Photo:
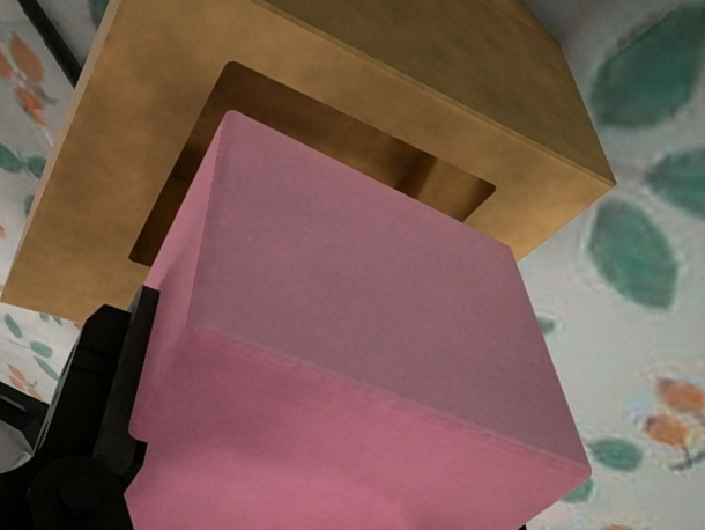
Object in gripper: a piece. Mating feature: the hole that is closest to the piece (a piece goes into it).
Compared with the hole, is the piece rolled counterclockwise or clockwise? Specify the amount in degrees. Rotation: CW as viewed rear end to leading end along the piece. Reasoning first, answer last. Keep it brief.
Across its leading end, its midline runs from (163, 228) to (430, 337)
Matched to the hole, that would run from (164, 227) to (429, 337)
So it's rolled about 1° counterclockwise
=> 1 deg counterclockwise
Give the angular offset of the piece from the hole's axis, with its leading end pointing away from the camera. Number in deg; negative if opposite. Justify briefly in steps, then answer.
If it were straight, the piece would be seen about 54° from end-on
It's seen about 43° from end-on
Its rear end leans 54 - 43 = 11° towards the camera, so its leading end points away from the camera
=> 11
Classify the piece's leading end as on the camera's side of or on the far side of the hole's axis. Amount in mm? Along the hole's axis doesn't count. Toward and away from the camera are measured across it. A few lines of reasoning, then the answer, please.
Leading end at (307, 286), hole at (302, 223)
Gap along the axis ≈ 20.2 mm
Pushed straight in, it lands at (306, 223)
Its miss has a component of 0.8 px towards the camera
Scale that way ≈ 2.6 px/mm
Offset = 0.8 / 2.6 = 0.3 mm
=> 0.3 mm to the camera's side
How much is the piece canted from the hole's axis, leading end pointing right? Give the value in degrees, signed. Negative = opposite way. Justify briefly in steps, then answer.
Leading end at (307, 286)
50 mm back along its center line: (305, 475)
If it were straight, that would be at (308, 497)
The difference has a component of 3.3 px left
At about 5.36 px/mm, that's 3.3 / 5.36 = 0.6 mm
Its rear end leans asin(0.6 / 50) = 1° that way, so its leading end points right
=> 1
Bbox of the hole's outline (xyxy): [116, 59, 505, 329]
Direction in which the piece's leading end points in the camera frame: [-0.03, -0.65, 0.76]
